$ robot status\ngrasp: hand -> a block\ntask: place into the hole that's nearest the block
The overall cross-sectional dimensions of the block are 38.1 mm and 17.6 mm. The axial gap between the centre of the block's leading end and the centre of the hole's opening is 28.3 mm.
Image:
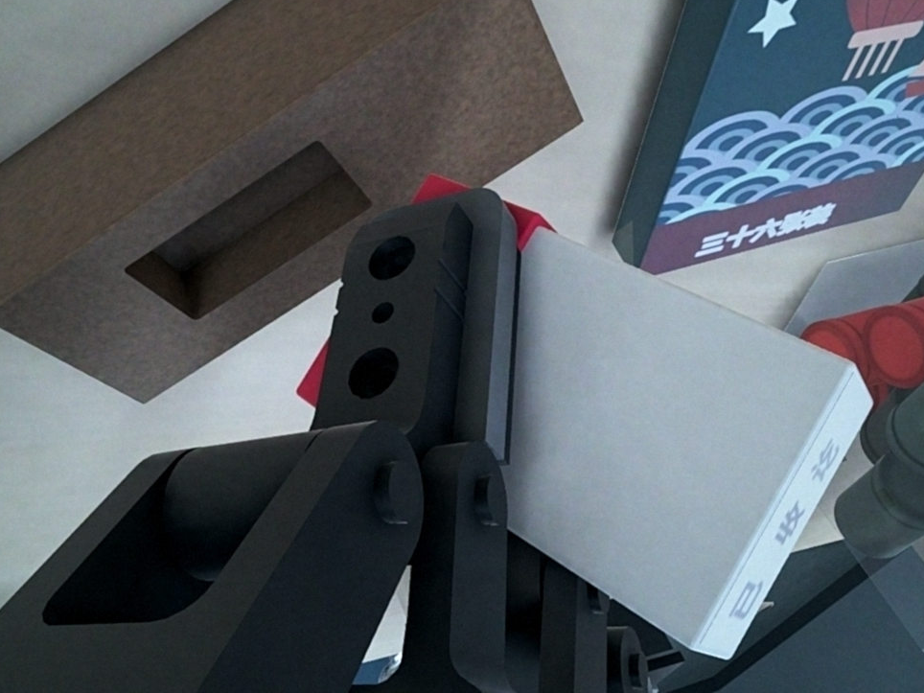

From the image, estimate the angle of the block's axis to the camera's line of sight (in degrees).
46°

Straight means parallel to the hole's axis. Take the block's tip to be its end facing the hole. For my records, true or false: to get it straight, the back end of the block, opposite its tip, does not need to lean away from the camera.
False

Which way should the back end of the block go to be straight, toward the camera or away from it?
Away from the camera, by 14°.

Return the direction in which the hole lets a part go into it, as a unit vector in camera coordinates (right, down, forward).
[-0.37, -0.73, 0.58]

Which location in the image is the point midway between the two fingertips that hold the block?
(474, 305)

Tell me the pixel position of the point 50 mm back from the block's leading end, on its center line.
(669, 452)

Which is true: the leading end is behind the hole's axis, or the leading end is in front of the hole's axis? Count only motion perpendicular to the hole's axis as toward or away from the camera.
In front

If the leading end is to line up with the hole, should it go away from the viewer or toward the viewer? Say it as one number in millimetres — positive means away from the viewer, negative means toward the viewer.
3.4

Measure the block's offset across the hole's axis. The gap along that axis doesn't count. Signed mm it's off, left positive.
-17.5 mm

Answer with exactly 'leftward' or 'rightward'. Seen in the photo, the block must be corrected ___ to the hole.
leftward

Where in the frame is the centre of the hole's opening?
(252, 236)

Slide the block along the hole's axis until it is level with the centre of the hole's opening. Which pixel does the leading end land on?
(342, 187)

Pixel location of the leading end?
(396, 304)

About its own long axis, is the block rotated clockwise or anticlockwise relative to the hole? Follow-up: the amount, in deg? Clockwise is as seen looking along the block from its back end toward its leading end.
Anticlockwise, 8°

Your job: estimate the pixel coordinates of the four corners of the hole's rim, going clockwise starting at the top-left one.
(121, 270), (318, 138), (374, 205), (195, 321)

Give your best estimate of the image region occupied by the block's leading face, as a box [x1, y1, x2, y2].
[292, 170, 488, 427]

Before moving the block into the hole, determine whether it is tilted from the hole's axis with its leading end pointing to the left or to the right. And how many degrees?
Left, 25°

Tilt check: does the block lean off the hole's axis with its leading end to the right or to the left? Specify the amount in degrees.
Left, 25°

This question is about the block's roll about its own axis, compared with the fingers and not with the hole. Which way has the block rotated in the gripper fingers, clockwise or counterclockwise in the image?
Counterclockwise
